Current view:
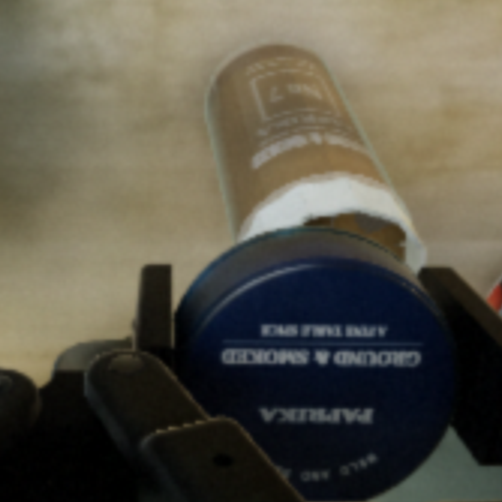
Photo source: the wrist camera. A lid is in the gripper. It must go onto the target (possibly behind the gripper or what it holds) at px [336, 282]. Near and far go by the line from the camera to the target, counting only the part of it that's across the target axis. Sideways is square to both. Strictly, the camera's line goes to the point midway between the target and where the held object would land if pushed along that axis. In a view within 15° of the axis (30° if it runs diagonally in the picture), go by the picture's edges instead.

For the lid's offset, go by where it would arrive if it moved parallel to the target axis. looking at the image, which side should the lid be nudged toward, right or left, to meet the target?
right
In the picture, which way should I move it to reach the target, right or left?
right
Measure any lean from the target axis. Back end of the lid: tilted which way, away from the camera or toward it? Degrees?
Toward the camera, 16°
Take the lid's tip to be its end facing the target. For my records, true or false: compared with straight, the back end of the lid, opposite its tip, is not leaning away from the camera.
True
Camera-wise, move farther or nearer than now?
Farther
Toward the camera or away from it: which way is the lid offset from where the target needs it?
Toward
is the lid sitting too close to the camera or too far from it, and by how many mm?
too close to the camera, 24.6 mm
